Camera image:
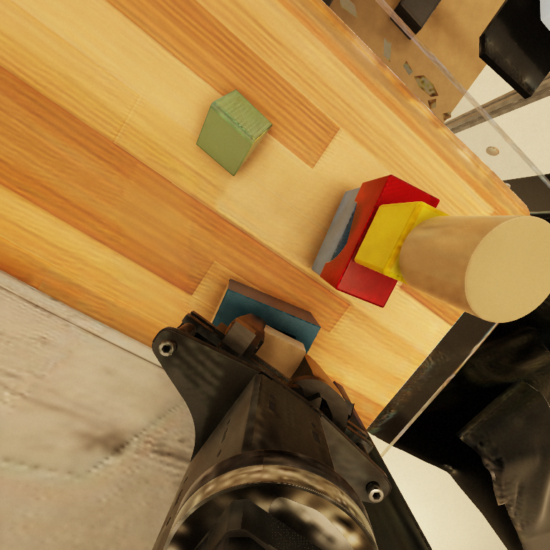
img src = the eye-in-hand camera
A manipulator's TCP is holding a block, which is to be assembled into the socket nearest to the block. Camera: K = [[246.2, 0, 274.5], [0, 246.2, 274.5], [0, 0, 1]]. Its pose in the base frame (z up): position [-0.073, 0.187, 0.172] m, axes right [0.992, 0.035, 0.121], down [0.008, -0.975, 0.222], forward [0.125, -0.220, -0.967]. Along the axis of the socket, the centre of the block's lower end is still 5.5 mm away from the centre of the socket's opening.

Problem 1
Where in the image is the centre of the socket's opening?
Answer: [264, 349]
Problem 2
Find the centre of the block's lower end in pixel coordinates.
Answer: [272, 353]
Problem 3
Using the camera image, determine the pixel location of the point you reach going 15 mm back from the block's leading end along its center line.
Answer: [272, 363]
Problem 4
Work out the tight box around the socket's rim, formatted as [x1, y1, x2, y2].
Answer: [232, 319, 296, 376]
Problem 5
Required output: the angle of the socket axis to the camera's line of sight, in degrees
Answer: 30°
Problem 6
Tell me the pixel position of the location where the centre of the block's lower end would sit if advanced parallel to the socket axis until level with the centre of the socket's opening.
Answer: [271, 349]
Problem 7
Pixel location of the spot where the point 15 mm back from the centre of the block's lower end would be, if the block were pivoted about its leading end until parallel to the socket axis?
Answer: [275, 367]
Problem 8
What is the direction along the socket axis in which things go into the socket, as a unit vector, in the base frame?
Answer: [0.00, 0.00, -1.00]
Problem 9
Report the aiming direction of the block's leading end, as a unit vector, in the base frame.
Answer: [0.13, -0.15, -0.98]
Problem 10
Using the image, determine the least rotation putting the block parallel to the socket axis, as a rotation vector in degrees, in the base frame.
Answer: [9, 8, 0]
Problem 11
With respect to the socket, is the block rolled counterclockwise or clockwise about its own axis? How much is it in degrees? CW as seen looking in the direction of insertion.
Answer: clockwise, 2°
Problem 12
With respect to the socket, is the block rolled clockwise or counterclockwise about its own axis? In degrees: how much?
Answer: clockwise, 2°
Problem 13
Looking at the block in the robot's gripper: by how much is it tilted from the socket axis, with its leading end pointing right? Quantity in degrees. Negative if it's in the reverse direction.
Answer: 6
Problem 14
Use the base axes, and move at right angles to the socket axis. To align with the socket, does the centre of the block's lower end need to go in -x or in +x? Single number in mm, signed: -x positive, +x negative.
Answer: 4.6
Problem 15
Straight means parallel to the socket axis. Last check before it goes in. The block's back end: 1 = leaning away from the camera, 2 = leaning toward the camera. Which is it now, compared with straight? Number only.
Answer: 2
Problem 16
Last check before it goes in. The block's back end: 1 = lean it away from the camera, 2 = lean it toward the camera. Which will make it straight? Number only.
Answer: 1
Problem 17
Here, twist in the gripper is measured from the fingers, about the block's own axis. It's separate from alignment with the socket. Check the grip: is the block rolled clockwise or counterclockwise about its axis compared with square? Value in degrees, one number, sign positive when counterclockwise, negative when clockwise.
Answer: 8
